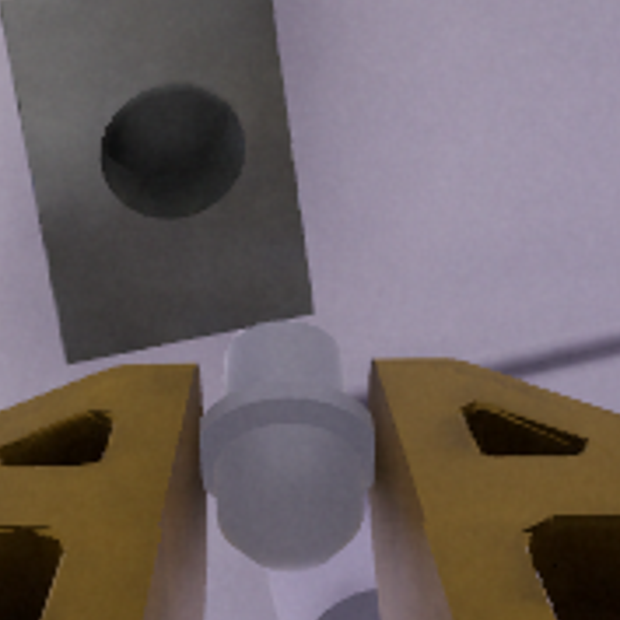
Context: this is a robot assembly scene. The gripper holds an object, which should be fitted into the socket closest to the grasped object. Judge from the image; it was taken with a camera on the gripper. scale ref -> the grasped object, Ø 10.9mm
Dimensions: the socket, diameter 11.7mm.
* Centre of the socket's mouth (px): (173,152)
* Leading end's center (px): (283,361)
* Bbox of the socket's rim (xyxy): [100, 84, 245, 219]
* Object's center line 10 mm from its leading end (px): (289,502)
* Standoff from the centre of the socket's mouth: 30.7 mm
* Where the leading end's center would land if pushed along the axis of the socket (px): (210,150)
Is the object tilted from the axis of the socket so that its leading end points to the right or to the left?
Right
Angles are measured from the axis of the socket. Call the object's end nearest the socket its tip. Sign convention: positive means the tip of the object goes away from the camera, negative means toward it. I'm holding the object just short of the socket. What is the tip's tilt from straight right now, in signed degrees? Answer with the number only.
-14.5
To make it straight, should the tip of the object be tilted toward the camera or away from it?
The tip should be tilted 14.5° away from the camera.
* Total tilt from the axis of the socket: 19.4°
